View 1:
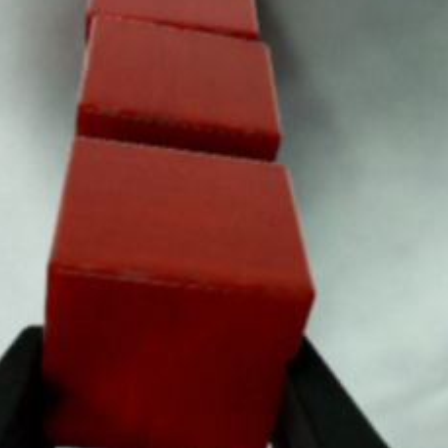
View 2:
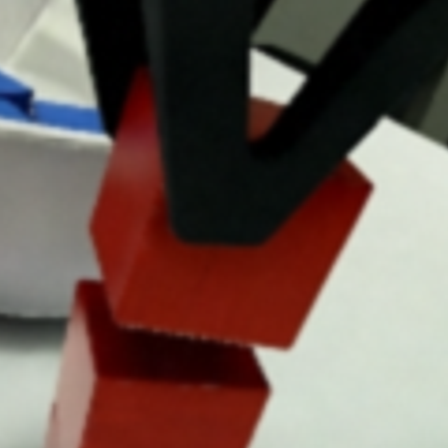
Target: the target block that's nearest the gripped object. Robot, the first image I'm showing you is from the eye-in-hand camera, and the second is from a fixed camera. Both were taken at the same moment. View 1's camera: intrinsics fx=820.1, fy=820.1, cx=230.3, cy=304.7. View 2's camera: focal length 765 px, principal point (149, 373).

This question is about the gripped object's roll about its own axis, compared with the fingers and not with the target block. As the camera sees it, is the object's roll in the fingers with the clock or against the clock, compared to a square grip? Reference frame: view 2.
with the clock
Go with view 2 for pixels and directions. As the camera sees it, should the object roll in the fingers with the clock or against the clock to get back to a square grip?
against the clock
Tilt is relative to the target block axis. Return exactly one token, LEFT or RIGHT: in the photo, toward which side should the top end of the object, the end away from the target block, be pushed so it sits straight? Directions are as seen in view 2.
LEFT
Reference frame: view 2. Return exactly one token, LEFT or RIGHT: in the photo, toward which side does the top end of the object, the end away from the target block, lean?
RIGHT
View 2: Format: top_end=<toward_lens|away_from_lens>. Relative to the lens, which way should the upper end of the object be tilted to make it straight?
top_end=toward_lens
